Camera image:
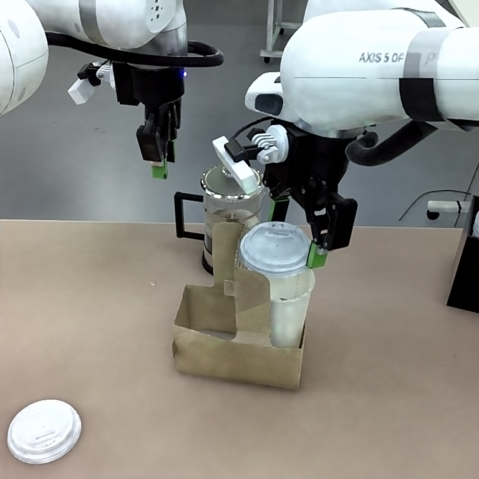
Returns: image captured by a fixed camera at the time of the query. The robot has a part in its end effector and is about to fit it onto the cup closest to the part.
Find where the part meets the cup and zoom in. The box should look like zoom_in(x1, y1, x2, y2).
zoom_in(190, 200, 330, 340)
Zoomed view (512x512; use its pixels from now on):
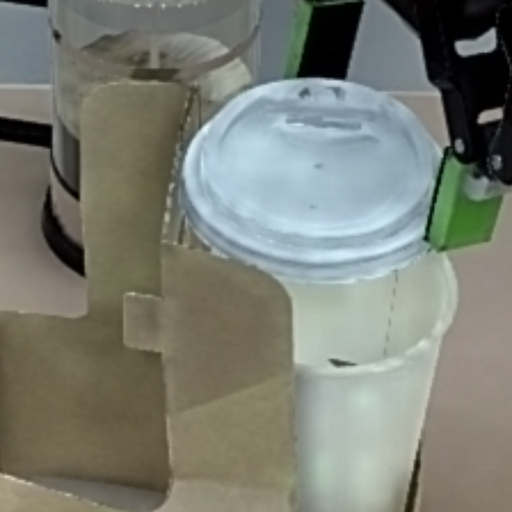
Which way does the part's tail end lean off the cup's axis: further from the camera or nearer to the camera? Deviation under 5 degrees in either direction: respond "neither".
neither
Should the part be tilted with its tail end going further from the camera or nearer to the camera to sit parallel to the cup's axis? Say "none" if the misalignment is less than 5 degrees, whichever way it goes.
none
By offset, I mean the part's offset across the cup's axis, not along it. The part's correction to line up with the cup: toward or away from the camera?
Away
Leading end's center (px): (316, 190)
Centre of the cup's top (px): (329, 280)
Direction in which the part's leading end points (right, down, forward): [-0.02, 0.77, 0.64]
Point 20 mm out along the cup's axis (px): (331, 237)
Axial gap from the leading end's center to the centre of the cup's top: 44 mm
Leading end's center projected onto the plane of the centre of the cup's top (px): (310, 288)
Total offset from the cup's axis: 8 mm
